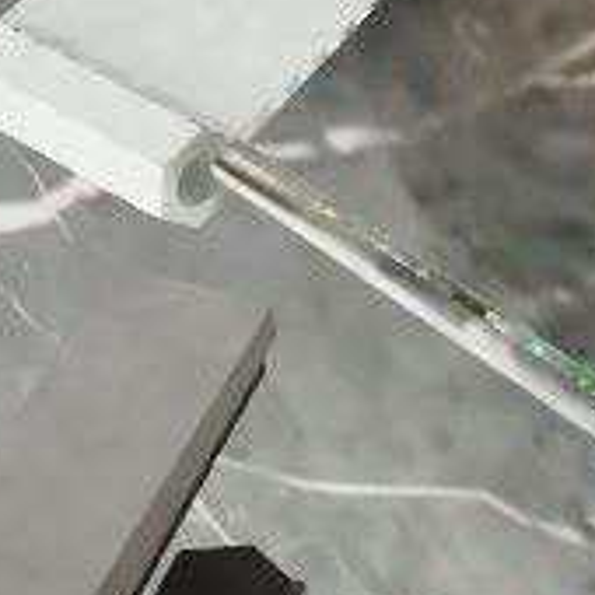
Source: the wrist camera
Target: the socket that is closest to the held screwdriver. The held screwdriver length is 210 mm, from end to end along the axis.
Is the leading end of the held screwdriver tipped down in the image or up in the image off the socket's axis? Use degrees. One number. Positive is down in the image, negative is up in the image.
-6
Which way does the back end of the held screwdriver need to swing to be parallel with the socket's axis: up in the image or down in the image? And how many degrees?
6° up
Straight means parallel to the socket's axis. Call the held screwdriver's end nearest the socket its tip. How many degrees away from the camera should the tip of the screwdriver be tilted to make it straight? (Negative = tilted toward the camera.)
3°
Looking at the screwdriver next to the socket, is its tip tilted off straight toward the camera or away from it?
Its tip is tilted off toward the camera.
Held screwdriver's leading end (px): [226, 156]
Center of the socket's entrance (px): [199, 179]
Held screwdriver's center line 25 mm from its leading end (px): [384, 266]
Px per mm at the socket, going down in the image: 8.7
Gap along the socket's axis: 2.0 mm
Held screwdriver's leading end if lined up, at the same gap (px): [212, 185]
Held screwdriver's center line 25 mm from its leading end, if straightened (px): [390, 242]
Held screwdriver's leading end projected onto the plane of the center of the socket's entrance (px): [214, 149]
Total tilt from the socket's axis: 7°
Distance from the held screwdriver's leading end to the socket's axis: 3.8 mm
